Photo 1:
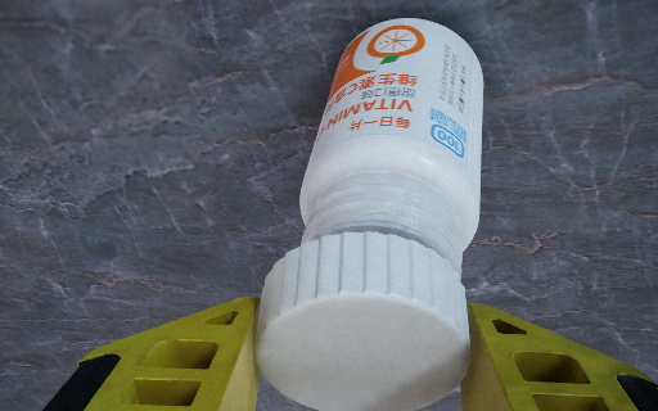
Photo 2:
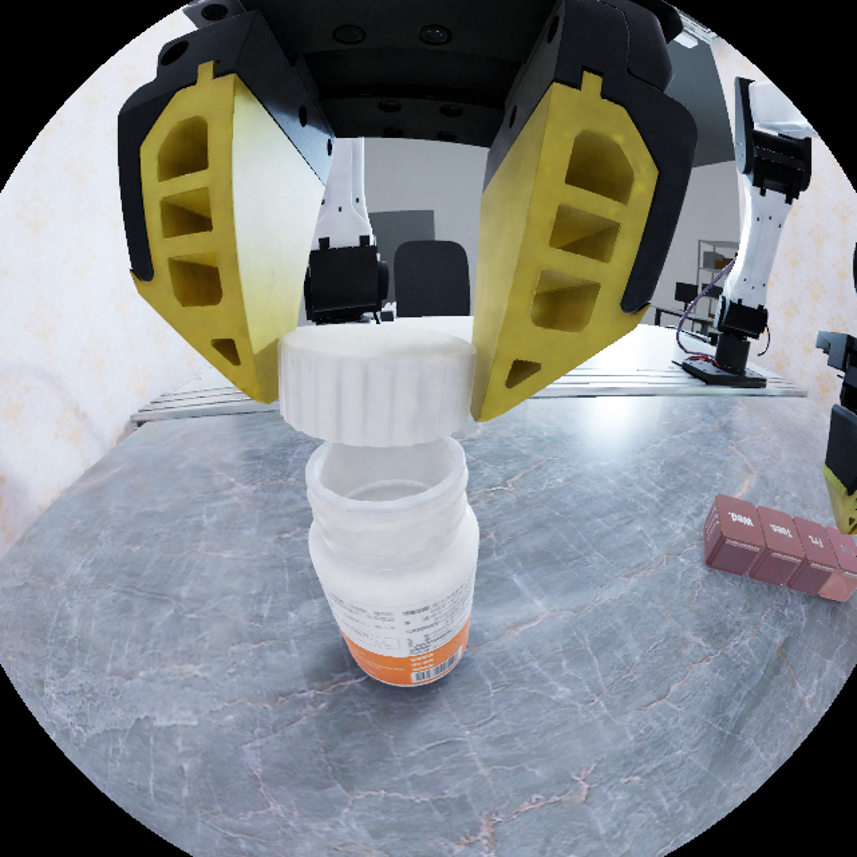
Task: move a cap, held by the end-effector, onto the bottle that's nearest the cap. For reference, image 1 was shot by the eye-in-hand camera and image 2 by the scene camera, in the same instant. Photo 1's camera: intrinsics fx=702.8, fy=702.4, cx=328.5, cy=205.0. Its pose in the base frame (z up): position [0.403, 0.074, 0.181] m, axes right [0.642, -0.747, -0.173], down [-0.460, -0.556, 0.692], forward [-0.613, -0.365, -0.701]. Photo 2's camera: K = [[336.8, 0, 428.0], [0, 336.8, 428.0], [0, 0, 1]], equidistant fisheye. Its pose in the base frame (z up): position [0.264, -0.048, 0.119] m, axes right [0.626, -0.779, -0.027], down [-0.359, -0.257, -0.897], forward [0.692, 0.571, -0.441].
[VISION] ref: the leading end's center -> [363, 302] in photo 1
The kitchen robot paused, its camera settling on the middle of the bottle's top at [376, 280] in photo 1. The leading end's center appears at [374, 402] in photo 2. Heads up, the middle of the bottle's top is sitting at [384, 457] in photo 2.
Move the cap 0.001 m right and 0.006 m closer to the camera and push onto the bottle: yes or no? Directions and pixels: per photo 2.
No. Tilt the cap's rear end 7 degrees left, pivoting on its leading end. Then make that move, and slide it straight on.
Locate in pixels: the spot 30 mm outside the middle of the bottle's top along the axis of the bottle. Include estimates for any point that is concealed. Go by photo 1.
[356, 400]
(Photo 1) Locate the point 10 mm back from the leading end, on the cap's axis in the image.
[362, 342]
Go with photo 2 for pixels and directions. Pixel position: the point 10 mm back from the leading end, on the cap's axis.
[376, 358]
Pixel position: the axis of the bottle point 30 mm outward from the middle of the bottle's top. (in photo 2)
[372, 318]
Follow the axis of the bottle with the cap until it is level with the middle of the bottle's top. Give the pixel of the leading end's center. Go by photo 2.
[379, 445]
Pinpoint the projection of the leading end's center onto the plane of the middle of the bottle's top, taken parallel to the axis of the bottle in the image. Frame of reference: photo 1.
[370, 263]
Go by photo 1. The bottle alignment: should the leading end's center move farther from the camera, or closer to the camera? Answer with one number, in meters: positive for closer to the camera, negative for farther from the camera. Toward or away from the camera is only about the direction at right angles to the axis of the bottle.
-0.005
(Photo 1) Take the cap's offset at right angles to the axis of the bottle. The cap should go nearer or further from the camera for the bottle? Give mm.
Further, 5 mm.
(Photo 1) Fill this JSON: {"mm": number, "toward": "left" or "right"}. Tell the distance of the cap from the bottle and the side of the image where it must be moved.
{"mm": 2, "toward": "right"}
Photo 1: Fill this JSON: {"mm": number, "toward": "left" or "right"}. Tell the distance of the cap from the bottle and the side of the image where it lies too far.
{"mm": 2, "toward": "left"}
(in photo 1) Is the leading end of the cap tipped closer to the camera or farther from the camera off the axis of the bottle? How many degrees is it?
2 degrees farther
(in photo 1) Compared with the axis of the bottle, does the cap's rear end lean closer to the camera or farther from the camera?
closer
